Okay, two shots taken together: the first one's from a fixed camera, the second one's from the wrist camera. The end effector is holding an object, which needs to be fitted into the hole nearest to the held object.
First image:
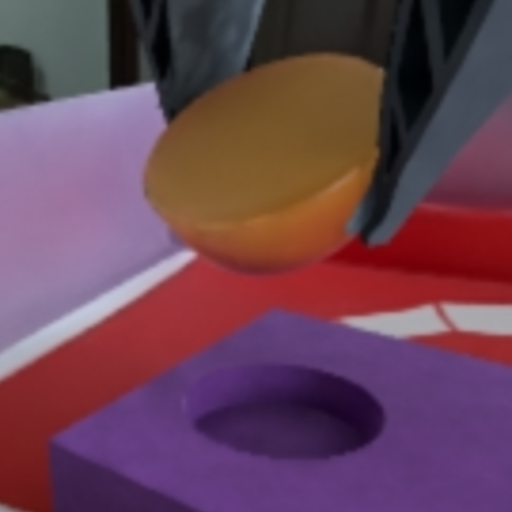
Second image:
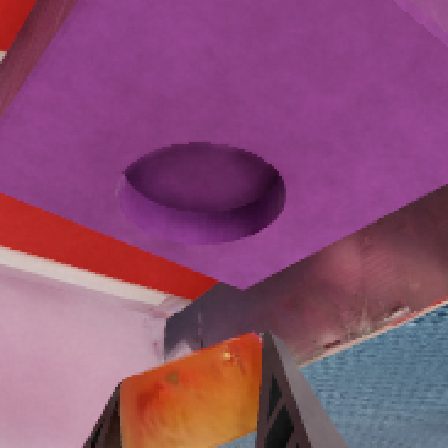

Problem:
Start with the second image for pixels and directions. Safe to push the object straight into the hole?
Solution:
Not yet. Tilt the object's tail end 22° to the left and 23° nearer to the camera, pivoting on its leading end. Shift the object 1.4 mm to the right and 3.1 mm nearer to the camera. Then guide it straight in.

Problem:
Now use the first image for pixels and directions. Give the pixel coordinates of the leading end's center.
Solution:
(284, 214)

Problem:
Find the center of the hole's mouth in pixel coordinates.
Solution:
(280, 405)

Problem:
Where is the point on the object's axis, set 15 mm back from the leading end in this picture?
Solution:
(262, 142)

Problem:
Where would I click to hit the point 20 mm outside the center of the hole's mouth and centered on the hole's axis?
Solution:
(292, 311)

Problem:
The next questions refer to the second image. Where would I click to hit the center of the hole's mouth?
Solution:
(200, 200)

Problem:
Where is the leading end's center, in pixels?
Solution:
(187, 355)

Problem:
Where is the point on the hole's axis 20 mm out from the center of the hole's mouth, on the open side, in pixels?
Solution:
(197, 276)

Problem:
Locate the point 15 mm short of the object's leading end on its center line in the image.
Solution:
(212, 422)

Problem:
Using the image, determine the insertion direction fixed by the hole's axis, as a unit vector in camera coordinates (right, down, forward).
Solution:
[0.06, -0.92, 0.40]

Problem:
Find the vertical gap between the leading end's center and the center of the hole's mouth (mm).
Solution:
37.4 mm

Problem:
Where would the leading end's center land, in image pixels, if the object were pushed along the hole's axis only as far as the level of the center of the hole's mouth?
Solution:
(194, 207)

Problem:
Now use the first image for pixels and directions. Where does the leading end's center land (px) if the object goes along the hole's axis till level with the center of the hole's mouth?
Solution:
(264, 402)
